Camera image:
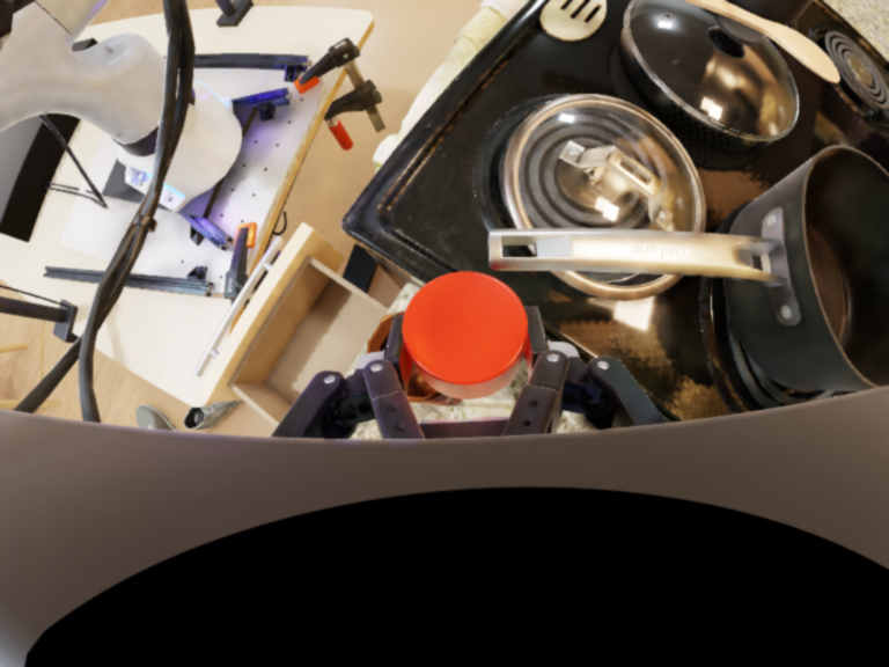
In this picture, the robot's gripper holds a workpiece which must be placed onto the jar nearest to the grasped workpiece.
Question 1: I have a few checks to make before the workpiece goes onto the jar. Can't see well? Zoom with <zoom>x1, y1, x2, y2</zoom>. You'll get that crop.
<zoom>290, 100, 680, 490</zoom>
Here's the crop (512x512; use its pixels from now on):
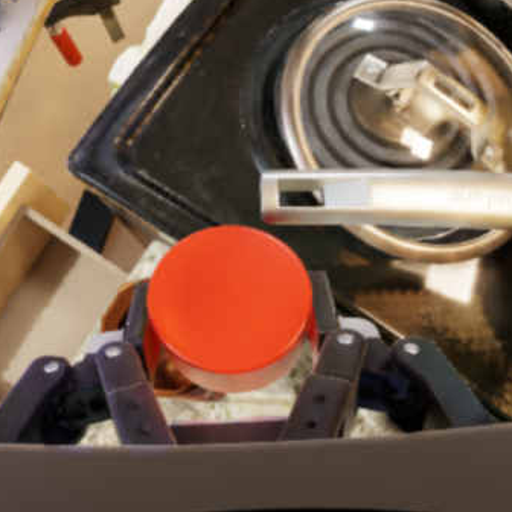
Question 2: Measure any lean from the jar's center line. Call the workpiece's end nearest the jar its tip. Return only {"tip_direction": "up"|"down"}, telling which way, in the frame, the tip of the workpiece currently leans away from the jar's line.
{"tip_direction": "down"}
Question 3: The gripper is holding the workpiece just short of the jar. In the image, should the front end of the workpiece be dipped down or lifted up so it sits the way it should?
up
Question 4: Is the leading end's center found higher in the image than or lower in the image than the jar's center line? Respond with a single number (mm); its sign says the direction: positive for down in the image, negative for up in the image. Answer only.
-4.2
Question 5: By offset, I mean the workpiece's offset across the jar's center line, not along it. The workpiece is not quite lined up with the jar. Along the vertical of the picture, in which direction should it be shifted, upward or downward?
Downward
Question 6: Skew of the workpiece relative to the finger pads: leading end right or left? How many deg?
0 degrees
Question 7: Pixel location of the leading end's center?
(233, 324)
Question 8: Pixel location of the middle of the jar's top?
(157, 337)
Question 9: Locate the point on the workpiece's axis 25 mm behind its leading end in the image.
(229, 298)
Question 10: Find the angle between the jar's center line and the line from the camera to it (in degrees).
9 degrees
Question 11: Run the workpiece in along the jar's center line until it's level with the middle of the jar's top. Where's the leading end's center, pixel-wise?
(234, 326)
